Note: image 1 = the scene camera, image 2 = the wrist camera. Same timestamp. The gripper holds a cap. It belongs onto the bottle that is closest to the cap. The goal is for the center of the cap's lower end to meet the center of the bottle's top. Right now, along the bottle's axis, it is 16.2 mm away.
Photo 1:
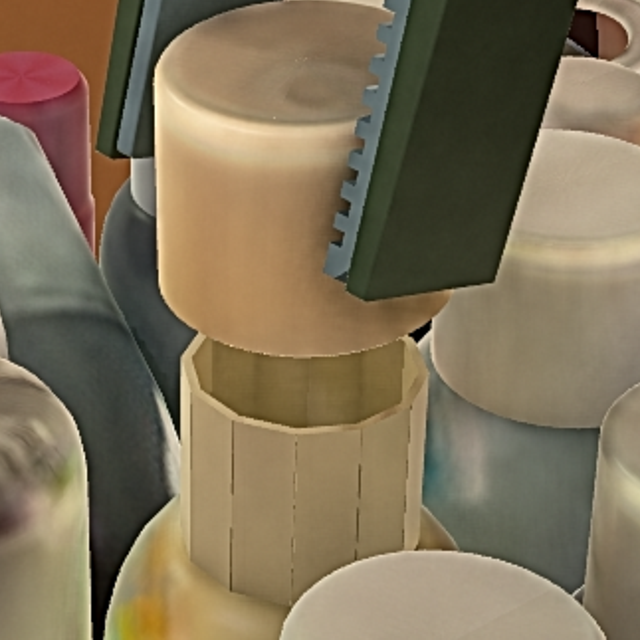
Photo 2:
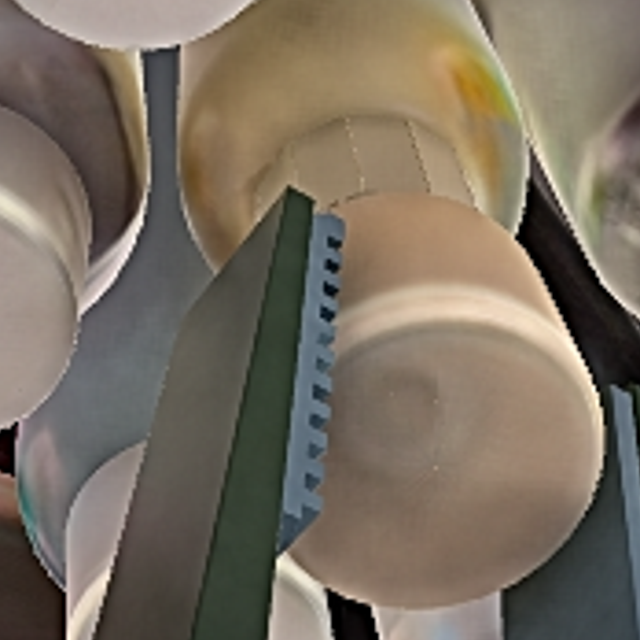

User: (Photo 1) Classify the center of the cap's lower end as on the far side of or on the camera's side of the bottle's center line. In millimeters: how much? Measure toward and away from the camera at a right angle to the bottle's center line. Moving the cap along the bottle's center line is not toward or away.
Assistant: camera's side, 3.3 mm
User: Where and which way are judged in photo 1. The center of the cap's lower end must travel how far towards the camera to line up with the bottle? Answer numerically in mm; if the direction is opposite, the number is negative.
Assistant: -3.3
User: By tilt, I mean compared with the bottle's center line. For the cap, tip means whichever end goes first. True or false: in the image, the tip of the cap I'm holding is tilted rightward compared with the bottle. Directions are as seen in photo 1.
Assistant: True
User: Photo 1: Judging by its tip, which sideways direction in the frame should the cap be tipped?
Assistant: Left
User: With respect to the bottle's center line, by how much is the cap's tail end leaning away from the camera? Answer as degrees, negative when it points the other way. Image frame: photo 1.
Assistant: -2
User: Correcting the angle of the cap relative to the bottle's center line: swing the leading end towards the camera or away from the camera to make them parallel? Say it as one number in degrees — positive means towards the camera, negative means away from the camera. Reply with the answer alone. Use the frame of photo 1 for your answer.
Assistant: +2
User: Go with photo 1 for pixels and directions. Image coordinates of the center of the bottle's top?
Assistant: [304, 364]
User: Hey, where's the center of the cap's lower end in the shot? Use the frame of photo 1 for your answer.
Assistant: [306, 275]
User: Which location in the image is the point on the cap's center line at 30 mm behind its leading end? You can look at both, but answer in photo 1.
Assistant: [302, 76]
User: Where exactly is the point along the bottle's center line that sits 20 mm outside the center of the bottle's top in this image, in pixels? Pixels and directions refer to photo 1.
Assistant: [308, 238]
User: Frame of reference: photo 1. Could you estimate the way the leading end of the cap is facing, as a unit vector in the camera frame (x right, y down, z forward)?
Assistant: [0.07, 0.87, 0.49]
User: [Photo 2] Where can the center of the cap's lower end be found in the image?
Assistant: [394, 340]
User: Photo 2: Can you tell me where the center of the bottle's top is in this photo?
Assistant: [385, 306]
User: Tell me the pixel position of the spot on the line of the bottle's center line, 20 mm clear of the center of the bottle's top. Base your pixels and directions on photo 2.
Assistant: [402, 378]
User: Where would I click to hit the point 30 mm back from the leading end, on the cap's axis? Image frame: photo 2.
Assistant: [434, 459]
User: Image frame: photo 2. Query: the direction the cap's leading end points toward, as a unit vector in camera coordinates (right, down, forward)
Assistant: [-0.18, -0.43, 0.88]
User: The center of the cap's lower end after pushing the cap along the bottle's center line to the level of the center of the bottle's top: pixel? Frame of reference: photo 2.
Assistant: [381, 284]
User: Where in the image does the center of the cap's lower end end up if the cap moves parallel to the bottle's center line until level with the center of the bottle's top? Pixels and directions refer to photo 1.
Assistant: [303, 377]
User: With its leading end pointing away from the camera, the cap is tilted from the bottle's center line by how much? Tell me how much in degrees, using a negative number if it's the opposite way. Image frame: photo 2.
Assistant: +2
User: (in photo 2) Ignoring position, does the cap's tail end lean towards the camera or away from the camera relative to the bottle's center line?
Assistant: towards
